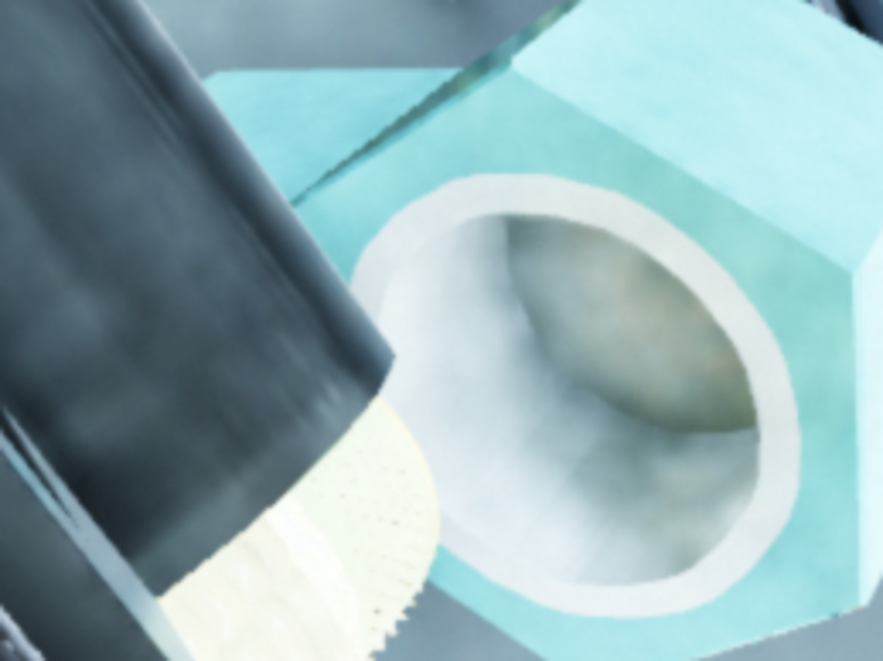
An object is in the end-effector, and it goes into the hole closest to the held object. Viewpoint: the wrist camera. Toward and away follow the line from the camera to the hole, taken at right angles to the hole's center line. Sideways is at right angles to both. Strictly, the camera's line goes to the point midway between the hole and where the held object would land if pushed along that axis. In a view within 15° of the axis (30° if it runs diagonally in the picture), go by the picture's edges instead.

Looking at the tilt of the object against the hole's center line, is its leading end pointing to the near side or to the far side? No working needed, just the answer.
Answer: Far side
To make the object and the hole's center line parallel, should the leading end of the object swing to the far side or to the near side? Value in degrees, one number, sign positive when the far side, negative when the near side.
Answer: -3
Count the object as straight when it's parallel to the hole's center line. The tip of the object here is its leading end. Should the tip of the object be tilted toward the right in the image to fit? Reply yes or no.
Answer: yes
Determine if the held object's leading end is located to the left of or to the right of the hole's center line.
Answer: Left
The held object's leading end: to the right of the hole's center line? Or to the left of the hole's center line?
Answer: Left
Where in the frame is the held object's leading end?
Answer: (288, 479)
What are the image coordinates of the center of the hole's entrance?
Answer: (558, 409)
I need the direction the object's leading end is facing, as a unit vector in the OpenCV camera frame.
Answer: [0.54, -0.42, 0.73]
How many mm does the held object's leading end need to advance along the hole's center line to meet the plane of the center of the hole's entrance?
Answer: 21.7 mm
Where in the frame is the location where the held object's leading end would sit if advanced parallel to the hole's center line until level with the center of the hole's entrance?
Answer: (430, 341)
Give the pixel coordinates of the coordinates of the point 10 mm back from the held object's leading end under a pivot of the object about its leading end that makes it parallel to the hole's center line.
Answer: (210, 553)
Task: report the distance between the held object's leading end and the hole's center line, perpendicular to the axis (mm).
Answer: 12.2
